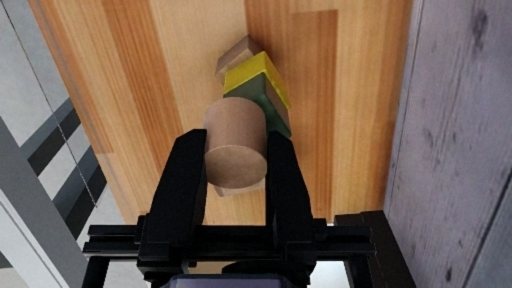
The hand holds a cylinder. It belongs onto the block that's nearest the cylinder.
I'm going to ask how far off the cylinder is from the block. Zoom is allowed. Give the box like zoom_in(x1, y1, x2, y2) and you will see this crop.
zoom_in(170, 0, 360, 190)
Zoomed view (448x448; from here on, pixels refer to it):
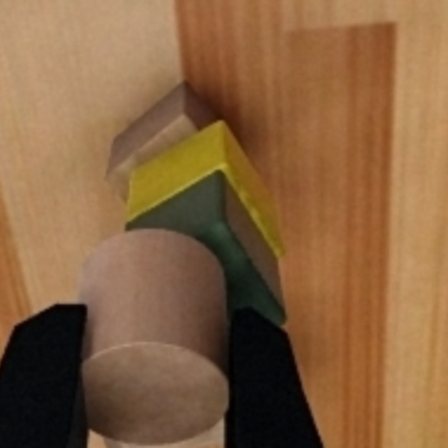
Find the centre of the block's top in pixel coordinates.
(202,304)
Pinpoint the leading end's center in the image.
(152,284)
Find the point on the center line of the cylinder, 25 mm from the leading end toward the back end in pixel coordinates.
(149,382)
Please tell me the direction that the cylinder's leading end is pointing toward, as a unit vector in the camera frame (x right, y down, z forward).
[-0.02, -0.74, 0.67]
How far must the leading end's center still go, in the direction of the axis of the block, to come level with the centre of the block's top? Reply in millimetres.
4.7 mm
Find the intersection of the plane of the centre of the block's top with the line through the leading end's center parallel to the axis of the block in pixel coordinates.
(153,272)
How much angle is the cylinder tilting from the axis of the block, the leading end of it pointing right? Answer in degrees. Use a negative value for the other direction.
-1
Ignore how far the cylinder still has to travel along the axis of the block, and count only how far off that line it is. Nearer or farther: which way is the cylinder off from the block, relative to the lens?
Nearer
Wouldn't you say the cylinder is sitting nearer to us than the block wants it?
Yes
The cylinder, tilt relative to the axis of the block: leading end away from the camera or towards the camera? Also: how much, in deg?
Towards, 13°
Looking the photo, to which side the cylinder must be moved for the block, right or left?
Right
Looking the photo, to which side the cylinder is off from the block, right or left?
Left
